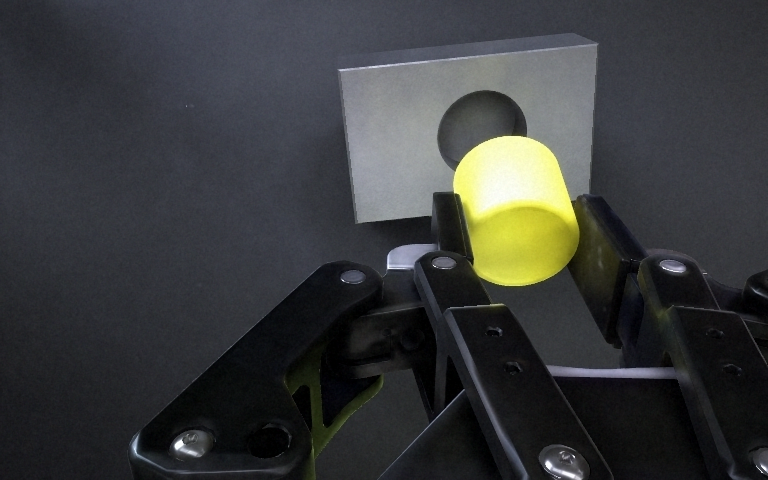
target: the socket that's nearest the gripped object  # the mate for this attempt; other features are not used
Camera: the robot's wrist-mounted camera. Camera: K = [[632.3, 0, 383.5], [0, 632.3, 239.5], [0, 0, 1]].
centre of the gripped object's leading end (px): (506, 181)
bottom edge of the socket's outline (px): (479, 178)
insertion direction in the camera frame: [-0.06, -0.43, 0.90]
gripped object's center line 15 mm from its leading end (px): (513, 212)
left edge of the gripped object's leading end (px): (453, 180)
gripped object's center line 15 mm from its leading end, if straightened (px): (519, 200)

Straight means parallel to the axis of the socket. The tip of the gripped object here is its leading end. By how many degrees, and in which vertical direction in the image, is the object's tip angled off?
15° up

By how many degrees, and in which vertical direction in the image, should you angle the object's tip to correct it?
15° down

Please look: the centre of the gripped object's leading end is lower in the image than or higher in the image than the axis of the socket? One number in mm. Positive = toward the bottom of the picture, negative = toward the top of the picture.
0

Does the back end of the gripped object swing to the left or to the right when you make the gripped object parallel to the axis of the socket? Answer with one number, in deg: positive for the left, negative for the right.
-5
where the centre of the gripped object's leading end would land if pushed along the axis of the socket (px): (476, 136)
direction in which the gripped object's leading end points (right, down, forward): [0.02, -0.64, 0.76]
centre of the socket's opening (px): (482, 135)
